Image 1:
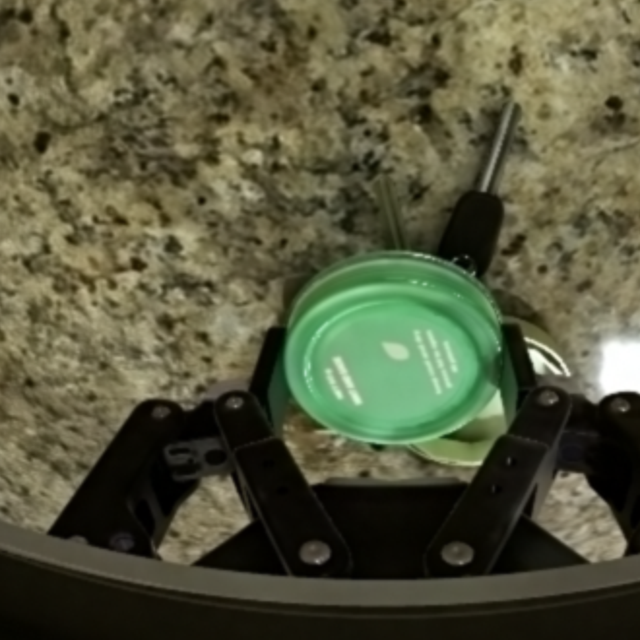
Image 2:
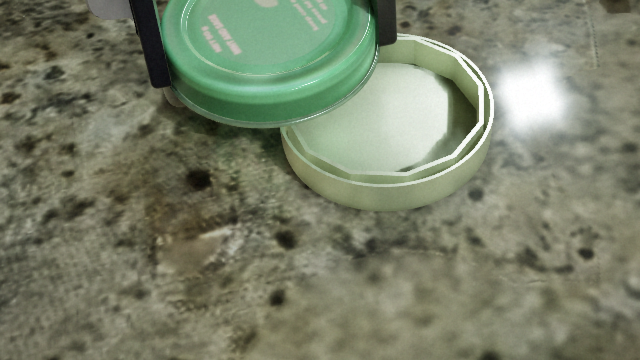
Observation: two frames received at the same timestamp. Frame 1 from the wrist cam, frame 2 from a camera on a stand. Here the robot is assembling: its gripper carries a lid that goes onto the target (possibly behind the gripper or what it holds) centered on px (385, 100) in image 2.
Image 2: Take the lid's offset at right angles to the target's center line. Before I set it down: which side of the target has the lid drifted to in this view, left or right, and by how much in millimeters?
Left, 35.2 millimeters

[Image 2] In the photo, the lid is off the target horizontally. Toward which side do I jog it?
The right side

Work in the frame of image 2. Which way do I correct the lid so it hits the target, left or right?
right

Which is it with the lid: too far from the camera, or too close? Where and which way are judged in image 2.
Too far from the camera, 27.5 mm.

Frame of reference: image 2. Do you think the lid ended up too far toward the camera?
No

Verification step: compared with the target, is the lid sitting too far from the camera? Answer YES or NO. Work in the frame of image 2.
YES
